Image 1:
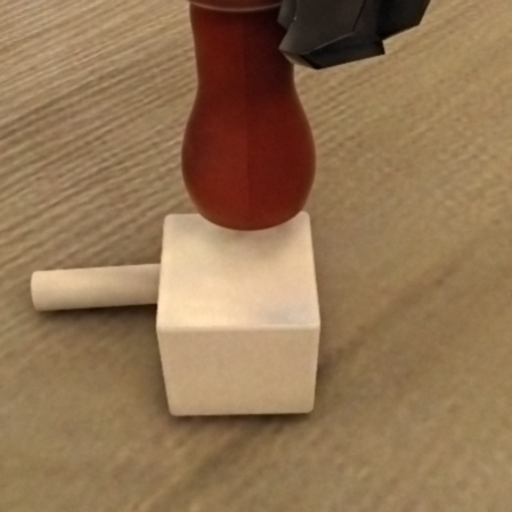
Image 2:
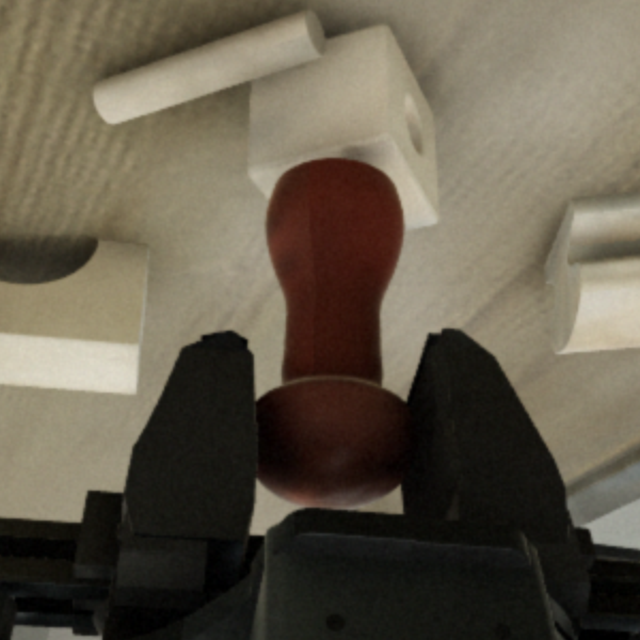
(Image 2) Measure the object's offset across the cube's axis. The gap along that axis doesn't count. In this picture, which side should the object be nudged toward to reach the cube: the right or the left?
It should be nudged toward the right.
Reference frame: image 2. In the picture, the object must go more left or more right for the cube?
More right
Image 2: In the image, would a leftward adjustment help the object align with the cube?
No
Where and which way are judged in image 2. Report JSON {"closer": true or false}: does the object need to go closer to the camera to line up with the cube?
{"closer": false}
